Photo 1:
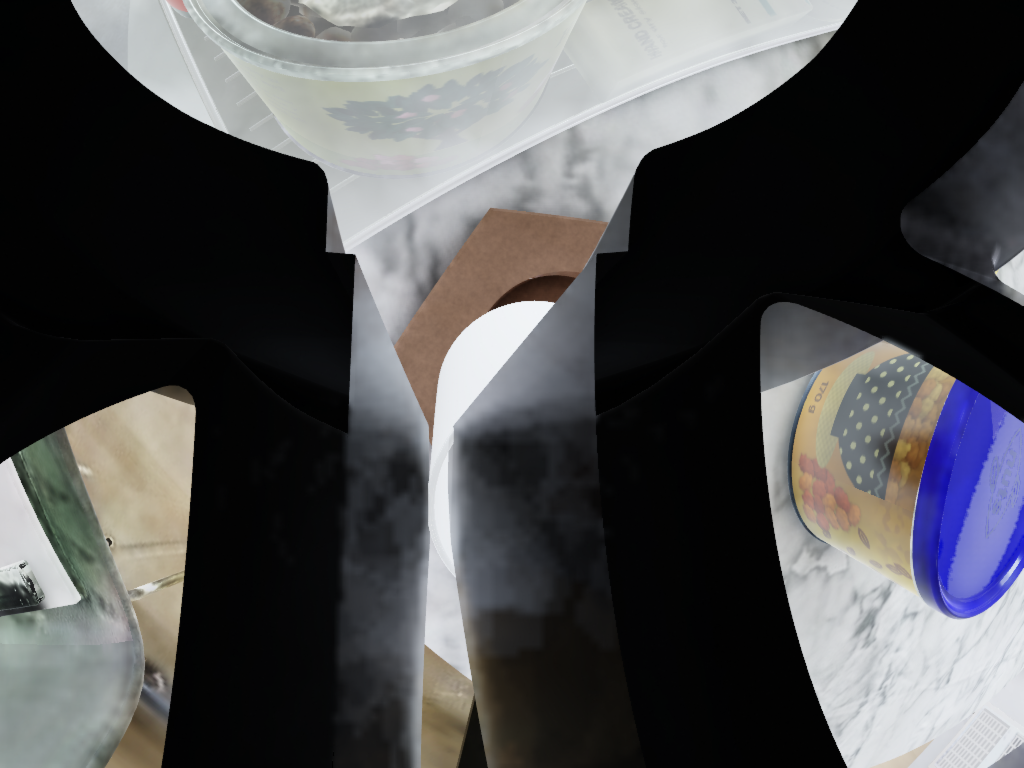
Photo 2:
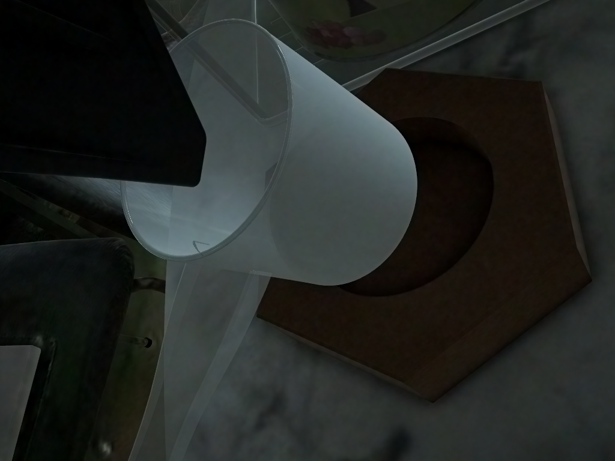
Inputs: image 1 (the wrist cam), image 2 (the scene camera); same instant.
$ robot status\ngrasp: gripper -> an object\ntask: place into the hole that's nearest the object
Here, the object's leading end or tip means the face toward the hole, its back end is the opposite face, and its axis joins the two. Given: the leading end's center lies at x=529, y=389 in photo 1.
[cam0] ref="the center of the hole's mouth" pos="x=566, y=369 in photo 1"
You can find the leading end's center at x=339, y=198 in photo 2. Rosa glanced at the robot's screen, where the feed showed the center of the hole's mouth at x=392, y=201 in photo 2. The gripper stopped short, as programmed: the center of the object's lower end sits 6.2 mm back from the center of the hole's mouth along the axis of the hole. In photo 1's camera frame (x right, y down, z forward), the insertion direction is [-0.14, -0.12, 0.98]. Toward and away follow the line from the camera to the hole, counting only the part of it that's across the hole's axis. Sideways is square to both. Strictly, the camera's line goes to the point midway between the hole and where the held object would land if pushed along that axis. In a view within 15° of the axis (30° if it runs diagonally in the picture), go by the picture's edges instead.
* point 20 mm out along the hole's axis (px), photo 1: x=589, y=378
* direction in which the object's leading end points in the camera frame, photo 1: [-0.12, -0.37, 0.92]
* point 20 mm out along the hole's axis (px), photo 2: x=356, y=158
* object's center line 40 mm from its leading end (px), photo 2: x=228, y=149
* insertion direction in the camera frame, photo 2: [0.50, 0.44, 0.74]
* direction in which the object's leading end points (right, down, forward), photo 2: [0.59, 0.20, 0.78]
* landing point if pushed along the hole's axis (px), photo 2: x=351, y=210
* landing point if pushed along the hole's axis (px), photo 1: x=525, y=386

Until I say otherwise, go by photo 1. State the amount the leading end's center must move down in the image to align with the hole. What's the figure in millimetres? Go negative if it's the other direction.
-4.0

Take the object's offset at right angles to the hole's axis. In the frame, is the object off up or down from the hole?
down

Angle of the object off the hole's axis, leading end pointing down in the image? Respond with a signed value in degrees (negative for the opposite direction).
-15

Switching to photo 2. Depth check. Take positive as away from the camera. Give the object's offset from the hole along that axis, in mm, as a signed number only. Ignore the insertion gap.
+6.9

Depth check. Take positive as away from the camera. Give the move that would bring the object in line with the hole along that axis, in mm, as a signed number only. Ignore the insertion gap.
-6.9
